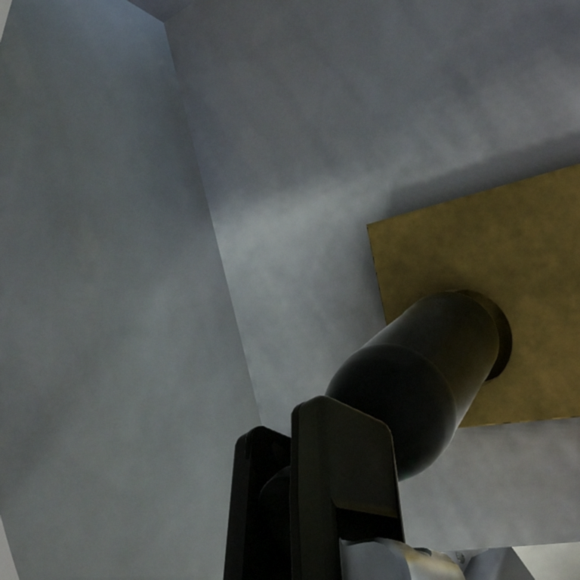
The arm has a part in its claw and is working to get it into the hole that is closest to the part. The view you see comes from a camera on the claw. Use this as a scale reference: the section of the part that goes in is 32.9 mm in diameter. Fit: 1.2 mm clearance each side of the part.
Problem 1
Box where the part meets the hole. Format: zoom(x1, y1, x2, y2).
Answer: zoom(350, 230, 570, 450)
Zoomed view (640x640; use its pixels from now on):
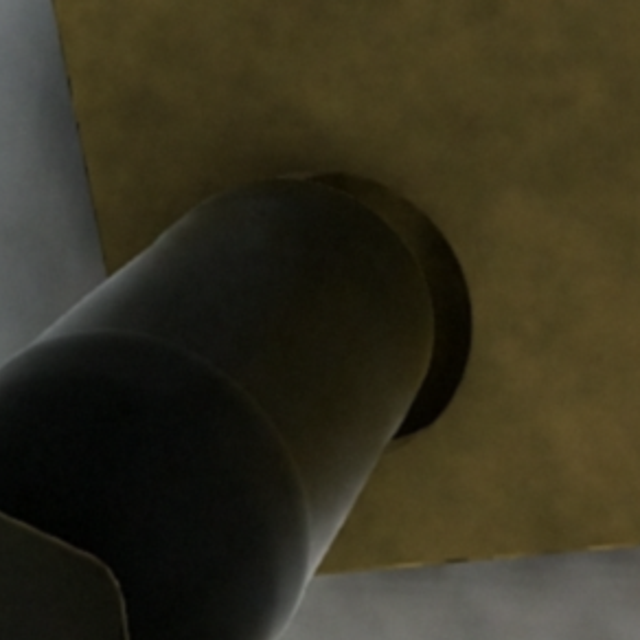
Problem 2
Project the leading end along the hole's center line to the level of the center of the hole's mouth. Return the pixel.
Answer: [311, 304]
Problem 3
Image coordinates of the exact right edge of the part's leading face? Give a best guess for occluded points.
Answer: [438, 316]
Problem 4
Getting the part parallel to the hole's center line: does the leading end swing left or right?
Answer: left
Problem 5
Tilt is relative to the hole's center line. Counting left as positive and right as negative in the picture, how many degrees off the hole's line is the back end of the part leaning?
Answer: 2°
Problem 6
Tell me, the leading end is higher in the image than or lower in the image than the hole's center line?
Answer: higher
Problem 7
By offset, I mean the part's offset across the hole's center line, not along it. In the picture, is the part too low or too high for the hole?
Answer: It's too high in the picture.
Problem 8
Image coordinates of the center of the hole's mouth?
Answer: [321, 316]
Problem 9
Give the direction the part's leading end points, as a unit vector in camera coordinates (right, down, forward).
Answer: [0.50, -0.24, 0.83]
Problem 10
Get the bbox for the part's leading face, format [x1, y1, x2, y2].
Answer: [164, 175, 435, 439]
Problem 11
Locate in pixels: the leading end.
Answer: [293, 309]
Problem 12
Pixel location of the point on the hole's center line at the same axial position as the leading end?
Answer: [304, 322]
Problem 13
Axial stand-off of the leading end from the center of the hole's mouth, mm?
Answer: Can't tell exactly from nearly end-on: about 4 to 26 mm. A side view would help.
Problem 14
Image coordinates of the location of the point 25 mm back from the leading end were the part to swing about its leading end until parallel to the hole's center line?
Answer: [236, 326]
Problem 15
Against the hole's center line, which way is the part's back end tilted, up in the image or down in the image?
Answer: down
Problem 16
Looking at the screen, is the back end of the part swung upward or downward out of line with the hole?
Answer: downward
